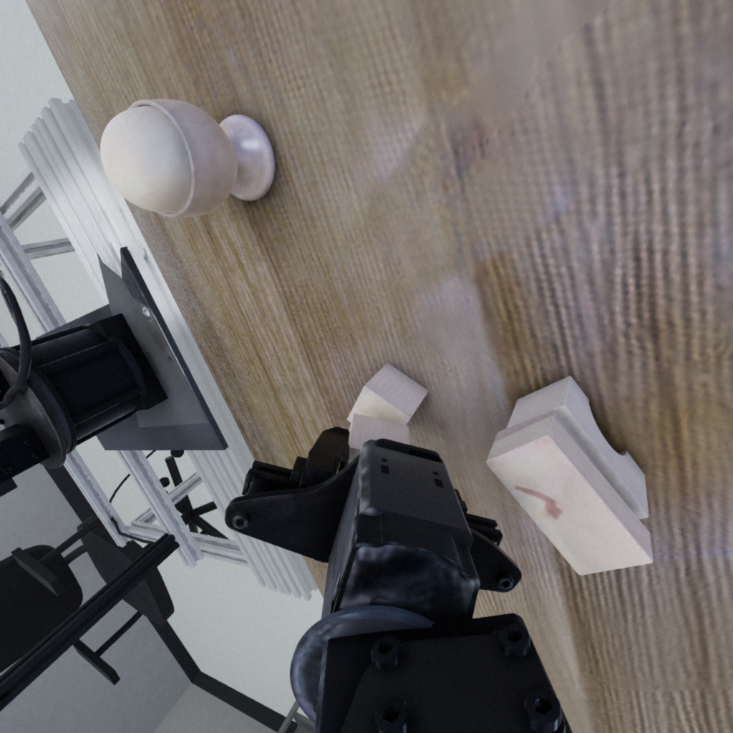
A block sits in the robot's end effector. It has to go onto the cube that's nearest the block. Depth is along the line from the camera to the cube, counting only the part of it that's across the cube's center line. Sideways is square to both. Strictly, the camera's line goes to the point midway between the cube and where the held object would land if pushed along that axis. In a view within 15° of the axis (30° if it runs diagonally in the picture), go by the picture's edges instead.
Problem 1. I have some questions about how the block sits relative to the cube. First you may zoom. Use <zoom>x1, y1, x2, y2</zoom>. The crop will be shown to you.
<zoom>320, 350, 470, 500</zoom>
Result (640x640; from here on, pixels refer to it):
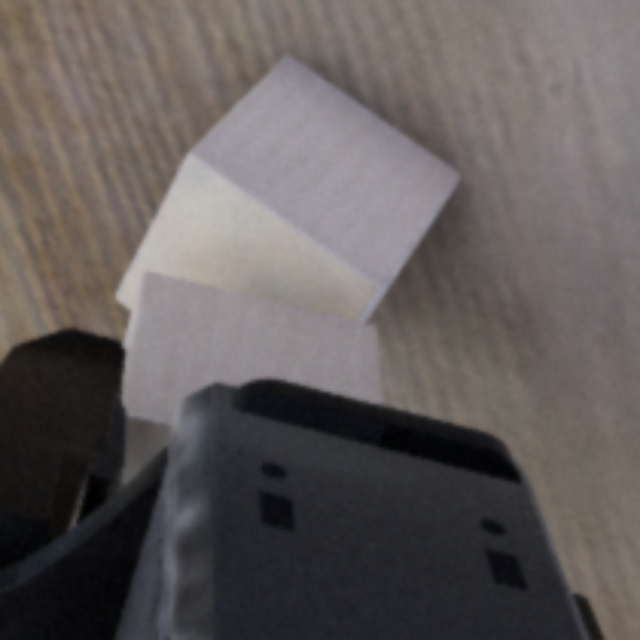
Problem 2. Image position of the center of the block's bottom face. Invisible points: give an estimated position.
[231, 390]
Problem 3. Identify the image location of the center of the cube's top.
[238, 294]
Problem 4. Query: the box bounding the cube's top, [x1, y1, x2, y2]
[110, 150, 381, 431]
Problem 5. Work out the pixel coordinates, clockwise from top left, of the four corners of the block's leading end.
[143, 266], [378, 322], [314, 506], [92, 454]
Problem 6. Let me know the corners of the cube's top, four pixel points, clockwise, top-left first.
[187, 150], [381, 289], [287, 431], [110, 299]
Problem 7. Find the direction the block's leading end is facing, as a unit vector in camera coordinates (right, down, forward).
[0.06, -0.44, 0.90]
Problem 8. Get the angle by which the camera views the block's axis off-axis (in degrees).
37°
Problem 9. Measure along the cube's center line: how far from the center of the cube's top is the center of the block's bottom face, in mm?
14.8 mm
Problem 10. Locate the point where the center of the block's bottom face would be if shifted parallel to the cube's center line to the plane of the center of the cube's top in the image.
[284, 325]
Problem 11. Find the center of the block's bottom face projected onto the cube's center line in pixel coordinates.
[184, 357]
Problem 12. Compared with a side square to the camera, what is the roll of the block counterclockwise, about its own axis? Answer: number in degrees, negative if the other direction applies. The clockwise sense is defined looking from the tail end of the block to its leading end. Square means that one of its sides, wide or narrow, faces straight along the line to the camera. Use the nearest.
-11
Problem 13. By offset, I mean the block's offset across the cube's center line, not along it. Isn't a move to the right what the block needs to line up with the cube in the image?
No
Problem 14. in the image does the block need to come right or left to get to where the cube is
left
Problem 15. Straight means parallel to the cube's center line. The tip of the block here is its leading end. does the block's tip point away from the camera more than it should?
yes
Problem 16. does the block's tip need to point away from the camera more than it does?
no
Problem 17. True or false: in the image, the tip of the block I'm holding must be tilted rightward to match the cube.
True
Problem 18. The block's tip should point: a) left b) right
b
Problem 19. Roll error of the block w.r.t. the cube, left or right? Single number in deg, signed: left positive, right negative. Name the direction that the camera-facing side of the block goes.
11
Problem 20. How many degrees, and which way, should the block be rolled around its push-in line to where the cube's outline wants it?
11° clockwise.
